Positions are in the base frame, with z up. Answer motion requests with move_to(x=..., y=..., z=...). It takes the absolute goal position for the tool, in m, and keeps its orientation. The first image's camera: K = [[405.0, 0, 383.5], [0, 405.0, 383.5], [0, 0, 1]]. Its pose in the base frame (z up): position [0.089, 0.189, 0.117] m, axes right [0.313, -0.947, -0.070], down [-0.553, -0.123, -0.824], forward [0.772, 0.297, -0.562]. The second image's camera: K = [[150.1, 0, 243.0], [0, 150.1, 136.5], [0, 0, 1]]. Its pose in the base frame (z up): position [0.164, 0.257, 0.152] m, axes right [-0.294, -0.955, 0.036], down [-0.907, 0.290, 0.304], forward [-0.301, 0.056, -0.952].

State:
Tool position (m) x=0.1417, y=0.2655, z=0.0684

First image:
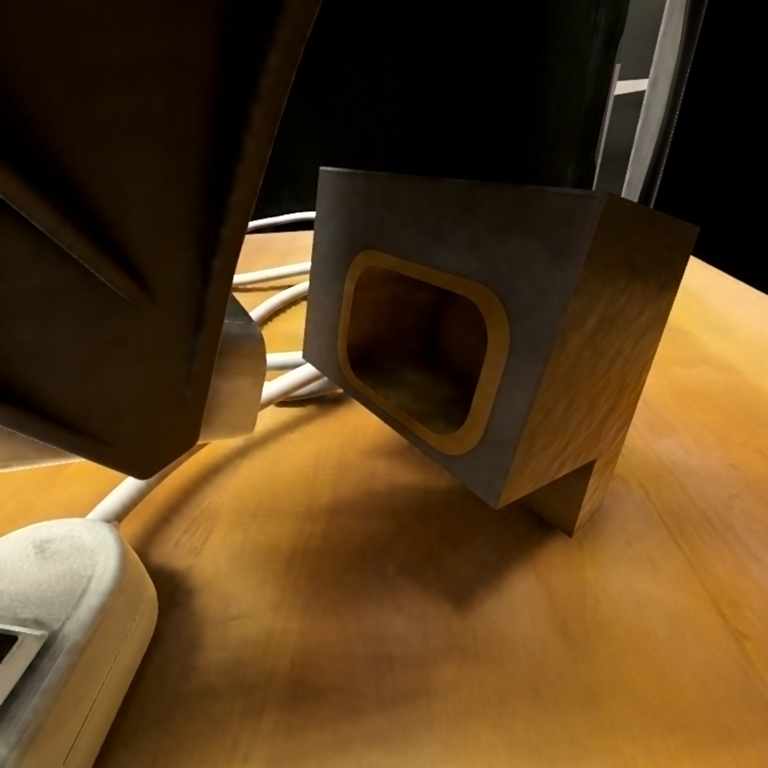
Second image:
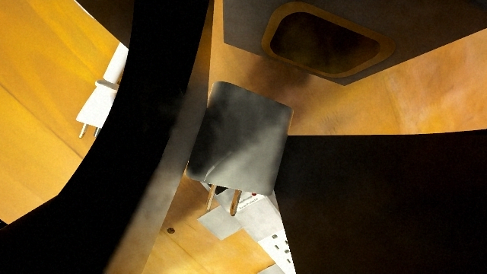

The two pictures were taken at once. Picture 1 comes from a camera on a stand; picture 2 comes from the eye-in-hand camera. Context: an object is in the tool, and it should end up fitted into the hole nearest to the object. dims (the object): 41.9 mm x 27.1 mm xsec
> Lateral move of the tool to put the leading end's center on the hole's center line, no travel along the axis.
move_to(x=0.1302, y=0.2444, z=0.0762)
